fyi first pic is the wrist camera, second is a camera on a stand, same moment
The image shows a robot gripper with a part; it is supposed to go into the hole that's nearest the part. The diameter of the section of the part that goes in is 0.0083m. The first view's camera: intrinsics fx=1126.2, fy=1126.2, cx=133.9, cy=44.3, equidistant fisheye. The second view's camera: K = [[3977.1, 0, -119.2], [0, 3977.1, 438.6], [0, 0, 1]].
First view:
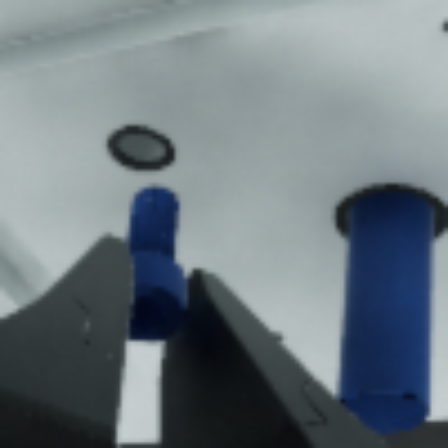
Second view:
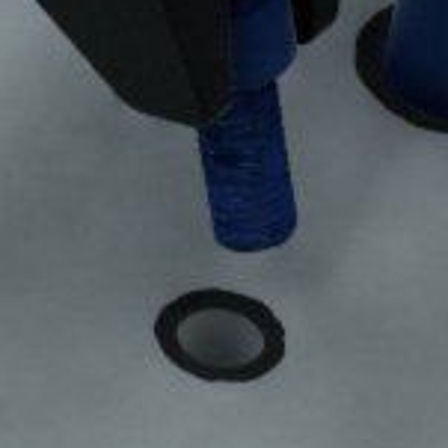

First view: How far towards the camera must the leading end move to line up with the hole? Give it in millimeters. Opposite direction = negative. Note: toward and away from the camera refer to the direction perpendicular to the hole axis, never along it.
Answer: 0.3

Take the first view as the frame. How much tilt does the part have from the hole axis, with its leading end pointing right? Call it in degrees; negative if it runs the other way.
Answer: -3

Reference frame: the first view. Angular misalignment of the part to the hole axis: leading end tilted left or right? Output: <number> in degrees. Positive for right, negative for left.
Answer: -3

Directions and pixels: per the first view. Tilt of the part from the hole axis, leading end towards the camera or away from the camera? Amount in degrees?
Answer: Away, 17°
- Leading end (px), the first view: (155, 204)
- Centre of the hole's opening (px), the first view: (141, 149)
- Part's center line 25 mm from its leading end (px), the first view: (145, 299)
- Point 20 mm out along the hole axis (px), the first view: (121, 239)
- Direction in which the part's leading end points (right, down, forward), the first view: [0.08, -0.49, 0.87]
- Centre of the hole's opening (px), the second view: (220, 335)
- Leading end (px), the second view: (256, 230)
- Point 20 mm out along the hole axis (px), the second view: (247, 193)
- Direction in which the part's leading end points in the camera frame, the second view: [0.18, 0.77, 0.61]
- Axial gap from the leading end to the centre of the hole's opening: 11.0 mm
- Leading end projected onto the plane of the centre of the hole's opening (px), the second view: (241, 307)
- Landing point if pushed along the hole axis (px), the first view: (165, 155)

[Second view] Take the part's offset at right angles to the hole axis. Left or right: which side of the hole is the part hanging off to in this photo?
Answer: right
